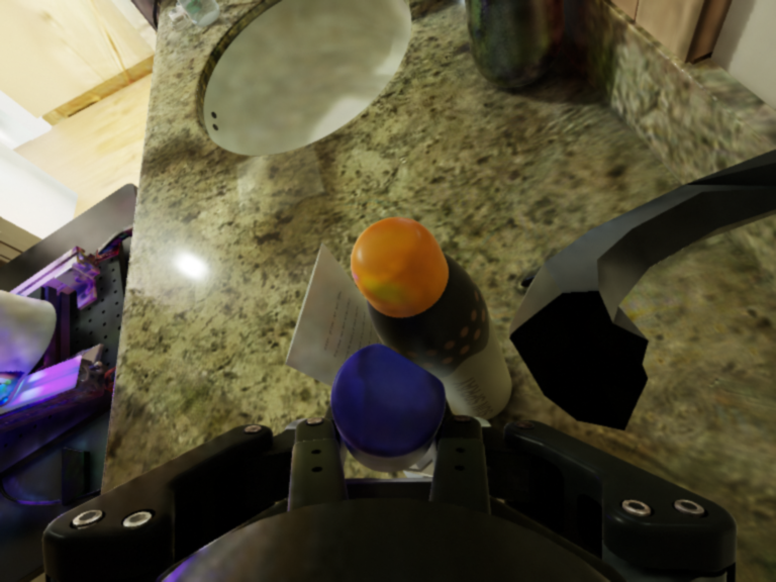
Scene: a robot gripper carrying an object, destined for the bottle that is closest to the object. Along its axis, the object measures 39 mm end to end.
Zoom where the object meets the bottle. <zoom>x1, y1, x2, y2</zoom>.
<zoom>300, 360, 480, 540</zoom>
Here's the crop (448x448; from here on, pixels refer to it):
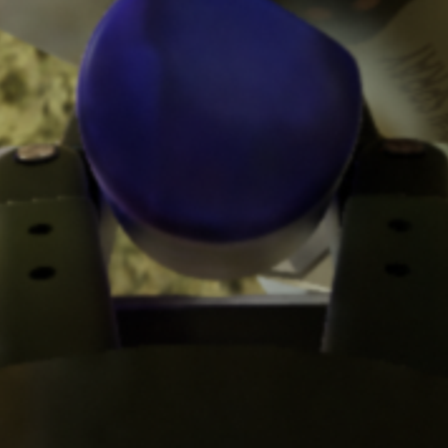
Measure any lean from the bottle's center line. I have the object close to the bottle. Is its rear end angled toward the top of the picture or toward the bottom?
Top
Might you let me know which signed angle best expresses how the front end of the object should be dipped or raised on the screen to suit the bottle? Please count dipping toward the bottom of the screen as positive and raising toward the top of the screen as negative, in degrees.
-9°
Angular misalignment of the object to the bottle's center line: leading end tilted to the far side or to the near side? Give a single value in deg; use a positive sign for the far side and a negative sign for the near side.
16
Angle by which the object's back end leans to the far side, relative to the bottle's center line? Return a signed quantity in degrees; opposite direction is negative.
-16
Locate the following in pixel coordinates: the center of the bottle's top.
(282, 208)
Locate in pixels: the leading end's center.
(219, 153)
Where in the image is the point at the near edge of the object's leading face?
(325, 216)
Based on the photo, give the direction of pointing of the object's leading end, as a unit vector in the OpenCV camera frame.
[0.00, 0.48, 0.88]
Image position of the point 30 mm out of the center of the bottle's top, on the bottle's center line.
(229, 182)
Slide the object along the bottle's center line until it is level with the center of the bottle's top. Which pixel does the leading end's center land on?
(280, 187)
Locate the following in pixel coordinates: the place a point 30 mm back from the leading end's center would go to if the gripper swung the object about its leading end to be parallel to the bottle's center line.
(143, 109)
